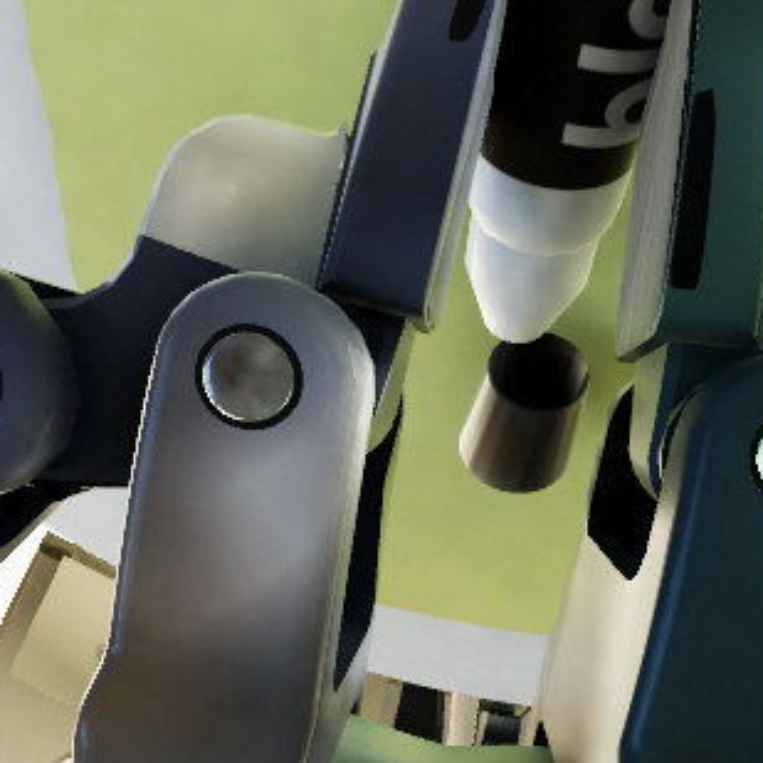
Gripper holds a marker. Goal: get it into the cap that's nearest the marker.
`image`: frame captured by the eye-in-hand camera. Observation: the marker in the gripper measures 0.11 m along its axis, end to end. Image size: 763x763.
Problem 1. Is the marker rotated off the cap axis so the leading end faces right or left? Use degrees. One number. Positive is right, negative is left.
1

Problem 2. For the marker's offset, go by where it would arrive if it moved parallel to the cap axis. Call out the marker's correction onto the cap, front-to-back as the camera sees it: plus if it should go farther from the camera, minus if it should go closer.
+6.4 mm

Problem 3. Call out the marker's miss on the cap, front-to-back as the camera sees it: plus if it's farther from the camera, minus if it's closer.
-6.4 mm

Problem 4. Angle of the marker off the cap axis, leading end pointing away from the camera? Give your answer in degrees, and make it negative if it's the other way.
-1
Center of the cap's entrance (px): (539, 370)
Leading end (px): (515, 318)
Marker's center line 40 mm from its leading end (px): (573, 38)
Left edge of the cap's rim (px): (490, 357)
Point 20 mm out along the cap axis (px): (566, 282)
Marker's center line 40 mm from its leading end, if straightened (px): (580, 43)
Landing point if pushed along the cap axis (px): (496, 394)
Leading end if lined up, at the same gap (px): (562, 292)
